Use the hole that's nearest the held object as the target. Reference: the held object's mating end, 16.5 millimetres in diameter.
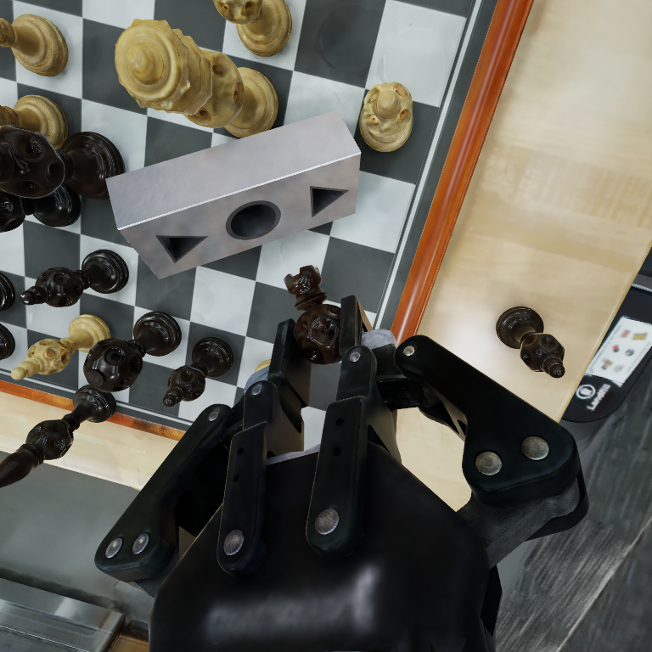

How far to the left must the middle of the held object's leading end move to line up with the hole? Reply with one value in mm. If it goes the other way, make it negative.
11
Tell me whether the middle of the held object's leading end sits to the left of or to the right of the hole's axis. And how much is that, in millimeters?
11 mm right
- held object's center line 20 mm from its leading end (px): (316, 313)
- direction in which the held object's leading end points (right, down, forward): [-0.37, -0.92, 0.15]
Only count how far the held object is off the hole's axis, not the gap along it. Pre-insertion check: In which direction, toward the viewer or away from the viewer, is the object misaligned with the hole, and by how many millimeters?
Away from the viewer, 3 mm
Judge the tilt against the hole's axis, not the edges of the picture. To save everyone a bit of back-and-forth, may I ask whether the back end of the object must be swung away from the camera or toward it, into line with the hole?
Toward
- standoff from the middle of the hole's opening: 33 mm
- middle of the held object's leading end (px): (300, 272)
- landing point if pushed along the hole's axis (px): (276, 216)
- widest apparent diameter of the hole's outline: 47 px
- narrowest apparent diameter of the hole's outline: 30 px
